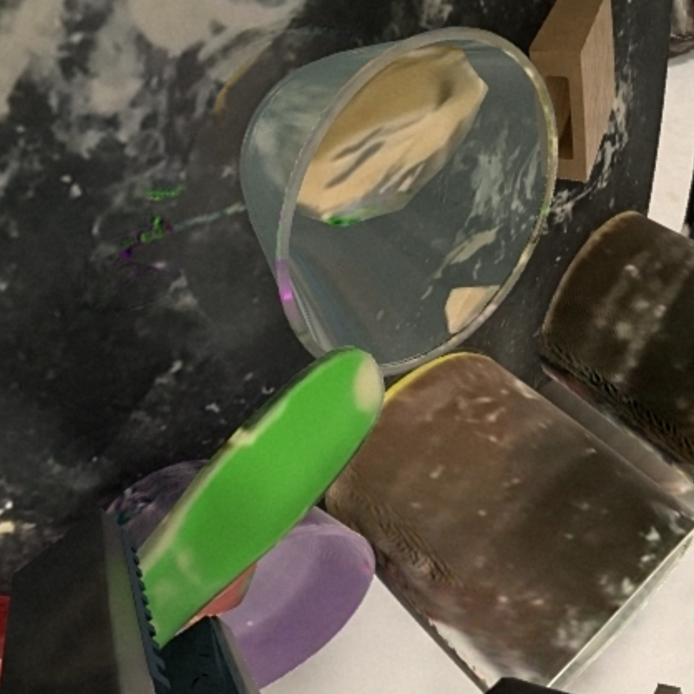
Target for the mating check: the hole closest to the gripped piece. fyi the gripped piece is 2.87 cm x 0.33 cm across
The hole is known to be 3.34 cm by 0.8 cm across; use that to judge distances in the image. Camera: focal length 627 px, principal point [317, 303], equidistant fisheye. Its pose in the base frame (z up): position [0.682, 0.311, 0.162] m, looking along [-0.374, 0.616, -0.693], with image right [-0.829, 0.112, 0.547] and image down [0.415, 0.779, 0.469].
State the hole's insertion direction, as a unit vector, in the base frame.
[-0.89, -0.21, -0.40]

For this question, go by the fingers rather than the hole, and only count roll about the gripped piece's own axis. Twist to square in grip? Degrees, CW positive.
-13.1°

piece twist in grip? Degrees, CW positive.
+13.1°

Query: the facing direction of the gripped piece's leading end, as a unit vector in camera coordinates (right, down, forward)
[0.65, -0.62, 0.44]

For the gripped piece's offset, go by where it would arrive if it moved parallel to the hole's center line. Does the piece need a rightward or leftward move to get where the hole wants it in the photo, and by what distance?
Rightward, 13.3 mm

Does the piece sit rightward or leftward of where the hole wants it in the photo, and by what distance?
Leftward, 13.3 mm

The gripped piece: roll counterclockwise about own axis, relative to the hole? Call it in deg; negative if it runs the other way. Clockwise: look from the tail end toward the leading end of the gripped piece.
10.8

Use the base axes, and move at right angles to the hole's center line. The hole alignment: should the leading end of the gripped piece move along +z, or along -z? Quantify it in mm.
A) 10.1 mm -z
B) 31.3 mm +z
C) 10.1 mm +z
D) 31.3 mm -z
C

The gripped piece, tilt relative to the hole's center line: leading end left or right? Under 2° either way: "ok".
Right

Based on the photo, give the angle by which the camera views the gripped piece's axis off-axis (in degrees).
64.0°

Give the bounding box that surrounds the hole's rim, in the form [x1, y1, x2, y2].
[544, 74, 573, 160]

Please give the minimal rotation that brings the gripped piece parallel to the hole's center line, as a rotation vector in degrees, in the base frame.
[0, -10, 5]

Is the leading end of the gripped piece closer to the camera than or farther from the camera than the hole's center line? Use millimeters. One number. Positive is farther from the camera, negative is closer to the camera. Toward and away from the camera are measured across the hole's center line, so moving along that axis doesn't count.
-1.8

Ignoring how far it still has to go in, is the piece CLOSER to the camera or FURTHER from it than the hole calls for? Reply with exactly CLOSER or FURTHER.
CLOSER

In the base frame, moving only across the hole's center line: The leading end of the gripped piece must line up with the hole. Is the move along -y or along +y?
+y

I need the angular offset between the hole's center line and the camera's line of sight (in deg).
35.3°

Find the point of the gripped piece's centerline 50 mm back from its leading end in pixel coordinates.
[219, 533]

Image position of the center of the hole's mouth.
[560, 119]

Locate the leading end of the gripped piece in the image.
[376, 367]

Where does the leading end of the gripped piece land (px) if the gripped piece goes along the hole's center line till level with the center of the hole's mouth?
[527, 97]

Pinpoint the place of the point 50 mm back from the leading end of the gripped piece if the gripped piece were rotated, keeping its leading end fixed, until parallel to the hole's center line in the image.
[257, 561]

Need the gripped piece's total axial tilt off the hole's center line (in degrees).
10.7°

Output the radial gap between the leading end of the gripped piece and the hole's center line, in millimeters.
13.4 mm
